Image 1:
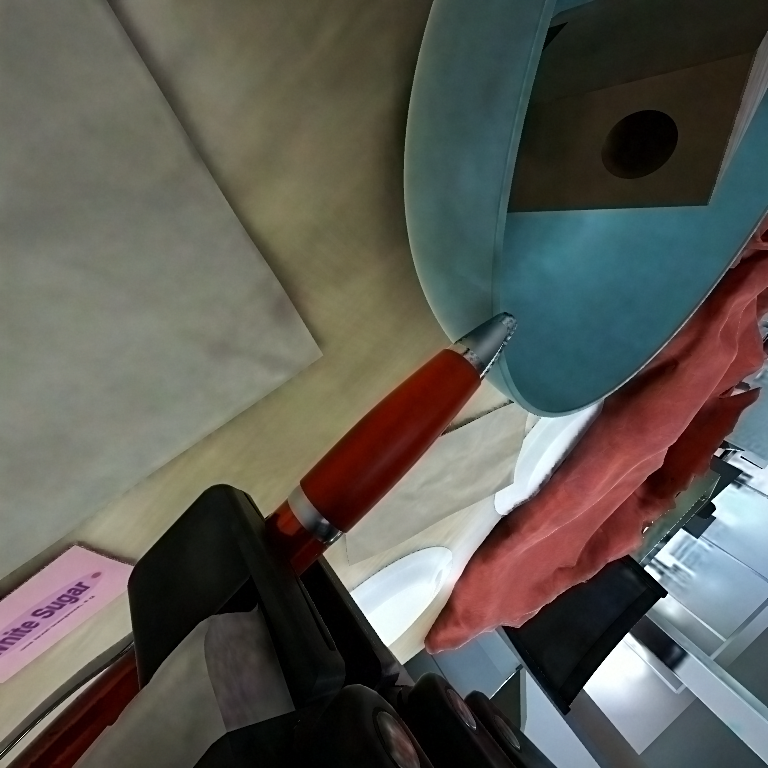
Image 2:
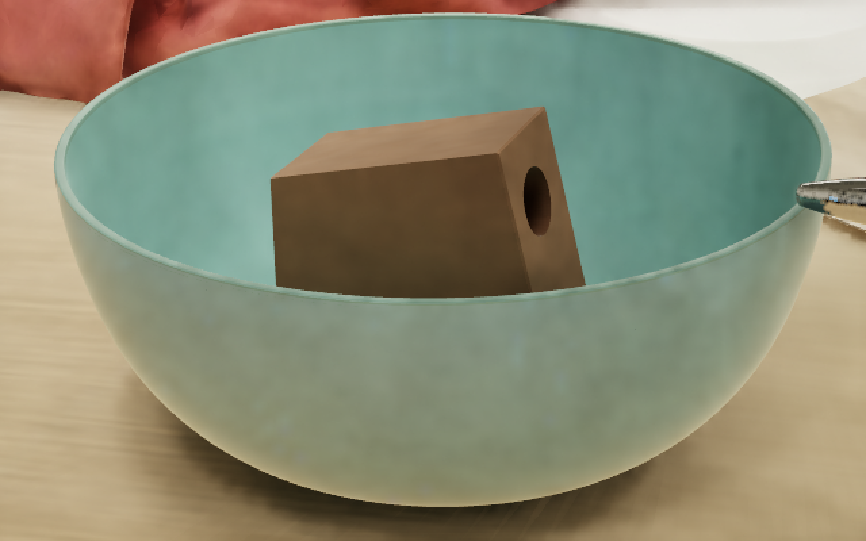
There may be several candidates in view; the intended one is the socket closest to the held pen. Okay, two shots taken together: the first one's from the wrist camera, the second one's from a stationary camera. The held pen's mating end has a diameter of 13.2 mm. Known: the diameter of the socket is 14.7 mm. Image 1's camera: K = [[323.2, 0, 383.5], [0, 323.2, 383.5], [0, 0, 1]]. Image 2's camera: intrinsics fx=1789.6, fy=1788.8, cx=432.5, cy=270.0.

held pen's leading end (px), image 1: [509, 318]
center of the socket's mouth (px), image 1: [636, 147]
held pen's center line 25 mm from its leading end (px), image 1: [426, 402]
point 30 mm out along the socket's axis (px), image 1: [583, 231]
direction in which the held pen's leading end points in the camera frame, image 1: [0.71, -0.69, 0.16]
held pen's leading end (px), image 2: [797, 194]
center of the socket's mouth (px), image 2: [537, 201]
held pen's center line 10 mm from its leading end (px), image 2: [848, 198]
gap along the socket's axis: 53.7 mm
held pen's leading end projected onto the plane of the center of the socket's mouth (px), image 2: [546, 217]
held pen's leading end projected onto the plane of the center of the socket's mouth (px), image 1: [612, 161]
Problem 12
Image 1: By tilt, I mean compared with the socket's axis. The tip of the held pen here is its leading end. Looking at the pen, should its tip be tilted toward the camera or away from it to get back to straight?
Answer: away
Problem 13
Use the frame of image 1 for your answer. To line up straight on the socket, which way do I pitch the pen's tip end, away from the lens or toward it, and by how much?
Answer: Away from the lens, 3°
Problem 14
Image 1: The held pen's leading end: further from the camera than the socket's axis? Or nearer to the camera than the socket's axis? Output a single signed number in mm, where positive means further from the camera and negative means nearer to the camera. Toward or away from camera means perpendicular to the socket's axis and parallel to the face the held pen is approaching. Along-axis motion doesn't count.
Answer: 4.6
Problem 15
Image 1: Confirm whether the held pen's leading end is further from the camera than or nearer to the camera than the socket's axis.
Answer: further
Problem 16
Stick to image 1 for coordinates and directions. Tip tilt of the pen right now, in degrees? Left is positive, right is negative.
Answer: -10°
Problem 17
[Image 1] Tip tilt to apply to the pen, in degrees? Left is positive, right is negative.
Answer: +10°
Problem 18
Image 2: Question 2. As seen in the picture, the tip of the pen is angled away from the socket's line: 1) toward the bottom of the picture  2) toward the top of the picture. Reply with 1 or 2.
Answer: 2
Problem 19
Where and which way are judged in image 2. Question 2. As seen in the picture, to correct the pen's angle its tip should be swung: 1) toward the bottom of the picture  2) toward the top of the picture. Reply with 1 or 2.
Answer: 1
